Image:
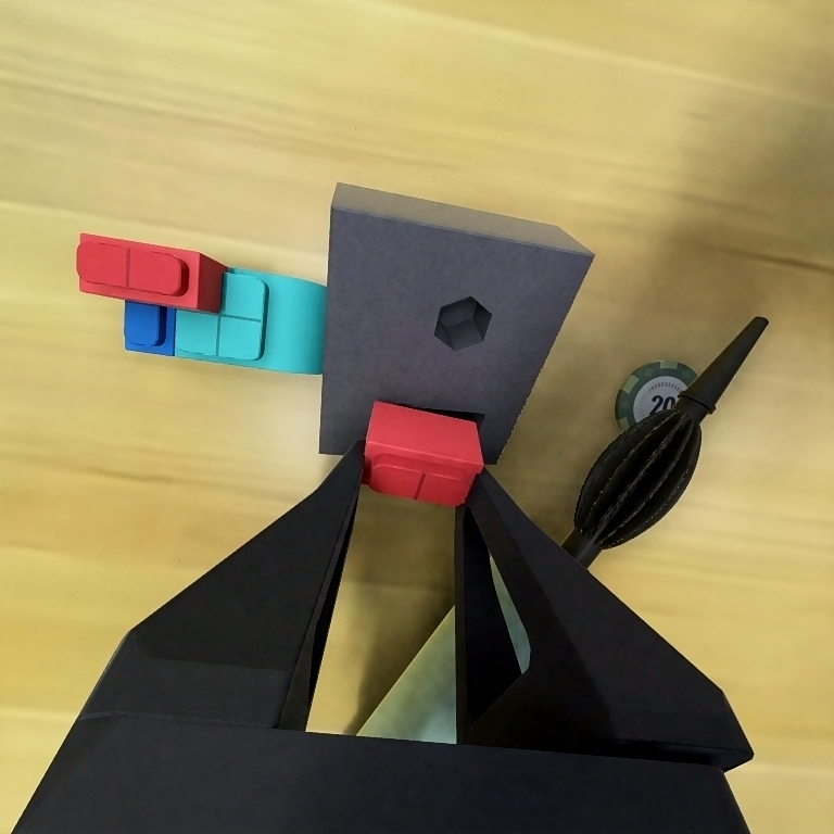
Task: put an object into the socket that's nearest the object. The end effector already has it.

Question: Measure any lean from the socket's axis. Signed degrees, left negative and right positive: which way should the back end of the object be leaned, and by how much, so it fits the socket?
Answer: +6°
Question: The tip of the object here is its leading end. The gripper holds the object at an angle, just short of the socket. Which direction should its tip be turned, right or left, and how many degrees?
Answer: Left, 6 degrees
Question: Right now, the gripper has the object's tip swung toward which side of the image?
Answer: Right
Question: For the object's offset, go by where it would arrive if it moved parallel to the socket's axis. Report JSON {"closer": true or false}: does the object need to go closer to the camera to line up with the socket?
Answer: {"closer": false}
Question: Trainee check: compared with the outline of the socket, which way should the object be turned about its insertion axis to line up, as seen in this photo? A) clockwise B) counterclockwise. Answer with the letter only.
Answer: B
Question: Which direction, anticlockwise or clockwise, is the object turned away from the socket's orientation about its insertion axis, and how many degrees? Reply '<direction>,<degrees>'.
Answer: clockwise,3
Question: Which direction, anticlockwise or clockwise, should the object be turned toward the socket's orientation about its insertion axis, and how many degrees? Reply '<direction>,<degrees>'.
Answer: anticlockwise,3
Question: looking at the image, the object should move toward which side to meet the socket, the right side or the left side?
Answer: the right side
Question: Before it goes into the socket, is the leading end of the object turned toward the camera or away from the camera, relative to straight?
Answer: away
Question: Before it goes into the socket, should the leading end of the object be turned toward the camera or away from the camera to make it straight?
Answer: toward
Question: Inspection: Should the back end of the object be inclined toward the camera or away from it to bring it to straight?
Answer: The back end should be inclined 7° away from the camera.
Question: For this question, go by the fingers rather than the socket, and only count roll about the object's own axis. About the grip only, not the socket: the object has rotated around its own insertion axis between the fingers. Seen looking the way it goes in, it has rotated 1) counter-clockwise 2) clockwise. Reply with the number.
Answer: 2
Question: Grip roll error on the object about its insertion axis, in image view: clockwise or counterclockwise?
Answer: clockwise
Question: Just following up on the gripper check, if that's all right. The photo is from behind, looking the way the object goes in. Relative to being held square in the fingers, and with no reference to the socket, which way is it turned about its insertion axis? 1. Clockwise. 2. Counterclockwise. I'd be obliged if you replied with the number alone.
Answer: 1
